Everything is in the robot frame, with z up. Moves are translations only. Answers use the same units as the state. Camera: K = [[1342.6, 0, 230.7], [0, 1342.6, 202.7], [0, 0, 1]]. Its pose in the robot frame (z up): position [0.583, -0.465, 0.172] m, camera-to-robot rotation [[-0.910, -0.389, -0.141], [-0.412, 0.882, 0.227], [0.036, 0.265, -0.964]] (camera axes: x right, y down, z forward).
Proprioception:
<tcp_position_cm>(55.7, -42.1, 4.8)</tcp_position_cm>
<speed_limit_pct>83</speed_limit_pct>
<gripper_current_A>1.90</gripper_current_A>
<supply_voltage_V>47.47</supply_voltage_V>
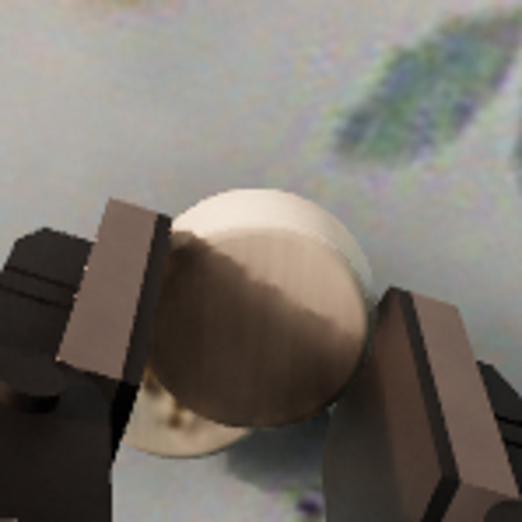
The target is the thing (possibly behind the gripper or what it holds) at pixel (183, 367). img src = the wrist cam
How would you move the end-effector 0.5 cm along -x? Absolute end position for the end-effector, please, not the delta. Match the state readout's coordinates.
(55.2, -42.1, 4.8)
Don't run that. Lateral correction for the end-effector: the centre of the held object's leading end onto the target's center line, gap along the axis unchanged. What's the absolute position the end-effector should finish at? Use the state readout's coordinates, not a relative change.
(56.0, -40.8, 4.8)
